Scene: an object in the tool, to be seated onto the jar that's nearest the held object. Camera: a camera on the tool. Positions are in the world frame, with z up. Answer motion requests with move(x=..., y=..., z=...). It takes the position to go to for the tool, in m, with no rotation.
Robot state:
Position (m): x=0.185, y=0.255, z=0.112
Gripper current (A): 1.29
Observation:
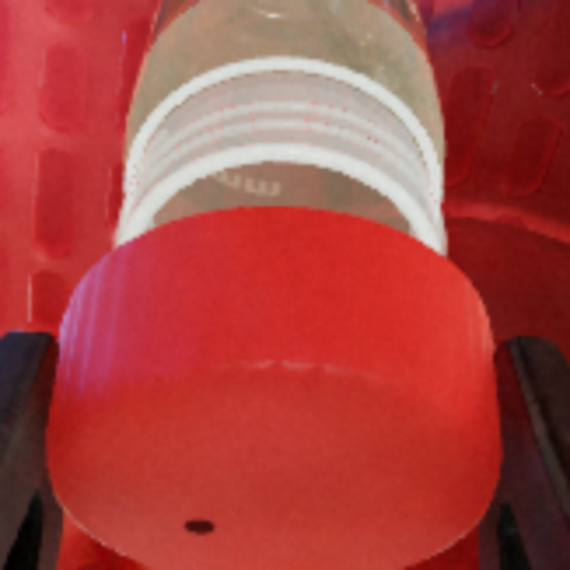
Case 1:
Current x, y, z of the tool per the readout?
x=0.185, y=0.255, z=0.112
